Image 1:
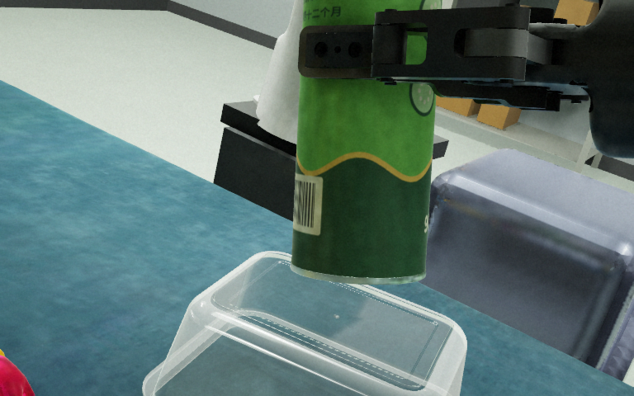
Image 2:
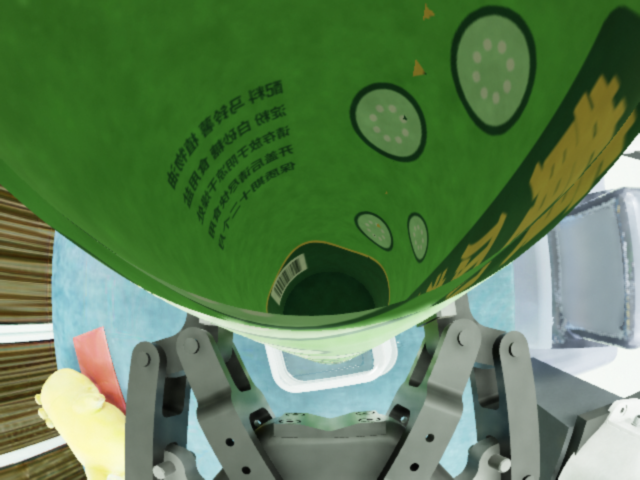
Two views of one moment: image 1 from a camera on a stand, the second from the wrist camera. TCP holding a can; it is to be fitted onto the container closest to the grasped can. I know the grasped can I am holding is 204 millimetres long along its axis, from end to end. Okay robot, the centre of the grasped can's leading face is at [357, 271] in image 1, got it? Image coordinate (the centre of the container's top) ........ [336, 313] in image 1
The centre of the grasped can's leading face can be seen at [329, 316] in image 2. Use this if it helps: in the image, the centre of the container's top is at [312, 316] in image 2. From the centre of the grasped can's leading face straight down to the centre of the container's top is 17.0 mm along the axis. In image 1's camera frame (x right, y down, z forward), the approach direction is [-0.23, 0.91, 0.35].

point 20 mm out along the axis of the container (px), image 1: [346, 276]
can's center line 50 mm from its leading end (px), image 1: [363, 167]
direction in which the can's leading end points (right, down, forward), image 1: [-0.05, 0.99, 0.09]
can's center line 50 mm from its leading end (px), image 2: [328, 299]
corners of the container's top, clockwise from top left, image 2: [247, 257], [349, 230], [383, 376], [278, 392]
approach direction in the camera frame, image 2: [0.18, 0.14, 0.97]
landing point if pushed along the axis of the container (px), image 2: [333, 314]
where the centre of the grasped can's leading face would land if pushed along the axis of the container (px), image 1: [349, 301]

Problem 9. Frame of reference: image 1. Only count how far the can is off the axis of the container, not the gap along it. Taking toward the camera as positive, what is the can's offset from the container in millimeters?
-15 mm

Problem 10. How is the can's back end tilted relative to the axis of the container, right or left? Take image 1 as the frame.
left

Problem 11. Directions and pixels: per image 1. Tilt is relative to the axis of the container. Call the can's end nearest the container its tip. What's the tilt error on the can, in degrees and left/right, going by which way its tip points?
12° right

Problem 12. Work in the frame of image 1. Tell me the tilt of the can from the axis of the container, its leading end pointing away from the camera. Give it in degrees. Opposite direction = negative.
-15

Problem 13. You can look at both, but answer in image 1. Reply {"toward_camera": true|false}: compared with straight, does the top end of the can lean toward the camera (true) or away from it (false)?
{"toward_camera": false}

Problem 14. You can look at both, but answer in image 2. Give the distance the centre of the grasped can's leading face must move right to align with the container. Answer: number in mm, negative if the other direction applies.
-16

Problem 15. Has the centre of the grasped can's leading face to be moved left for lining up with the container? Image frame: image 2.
yes
